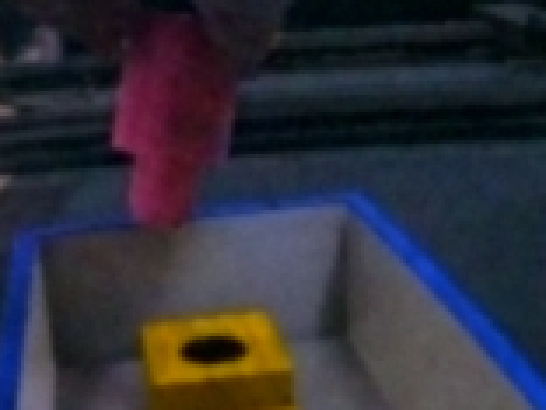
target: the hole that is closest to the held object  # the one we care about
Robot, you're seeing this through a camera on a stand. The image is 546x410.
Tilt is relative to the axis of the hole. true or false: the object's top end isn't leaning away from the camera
false
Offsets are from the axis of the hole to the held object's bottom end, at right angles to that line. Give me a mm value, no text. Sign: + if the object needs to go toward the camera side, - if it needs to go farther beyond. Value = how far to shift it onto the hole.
7
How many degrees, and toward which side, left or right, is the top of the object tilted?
15 degrees, right
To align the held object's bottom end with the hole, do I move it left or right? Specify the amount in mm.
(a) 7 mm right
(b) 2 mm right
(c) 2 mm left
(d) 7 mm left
a
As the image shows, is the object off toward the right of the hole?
No
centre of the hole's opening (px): (213, 345)
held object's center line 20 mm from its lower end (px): (177, 100)
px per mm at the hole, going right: 6.1
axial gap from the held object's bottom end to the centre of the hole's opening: 19 mm
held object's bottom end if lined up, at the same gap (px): (205, 233)
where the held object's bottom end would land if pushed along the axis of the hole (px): (167, 331)
